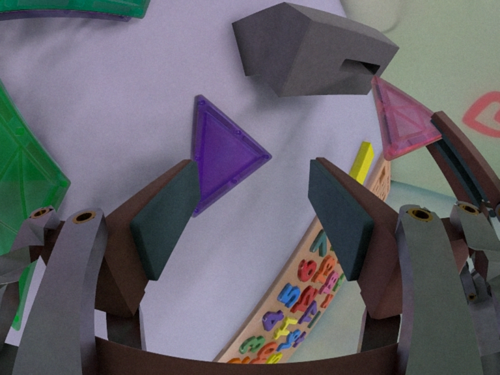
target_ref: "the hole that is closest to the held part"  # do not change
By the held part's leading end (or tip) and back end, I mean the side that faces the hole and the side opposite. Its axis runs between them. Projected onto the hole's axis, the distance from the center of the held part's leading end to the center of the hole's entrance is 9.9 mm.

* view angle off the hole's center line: 60°
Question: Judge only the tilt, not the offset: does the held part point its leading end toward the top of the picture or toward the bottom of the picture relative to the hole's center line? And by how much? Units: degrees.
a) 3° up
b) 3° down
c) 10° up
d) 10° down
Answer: b
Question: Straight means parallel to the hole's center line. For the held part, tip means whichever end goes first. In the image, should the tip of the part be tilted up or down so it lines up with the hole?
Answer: up
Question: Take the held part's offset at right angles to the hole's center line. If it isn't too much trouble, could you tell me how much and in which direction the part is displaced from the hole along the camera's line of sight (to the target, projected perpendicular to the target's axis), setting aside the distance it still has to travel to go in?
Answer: 2 mm away from the camera
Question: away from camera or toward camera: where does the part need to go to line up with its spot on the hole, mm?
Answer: toward camera, 2 mm
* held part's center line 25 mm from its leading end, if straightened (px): x=399, y=106
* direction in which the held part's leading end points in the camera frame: [-0.42, -0.81, 0.42]
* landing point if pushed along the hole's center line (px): x=363, y=68
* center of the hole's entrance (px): x=361, y=67
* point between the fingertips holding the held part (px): x=433, y=125
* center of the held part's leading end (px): x=373, y=78
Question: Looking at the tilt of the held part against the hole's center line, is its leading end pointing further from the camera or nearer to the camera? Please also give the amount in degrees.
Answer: 1° further
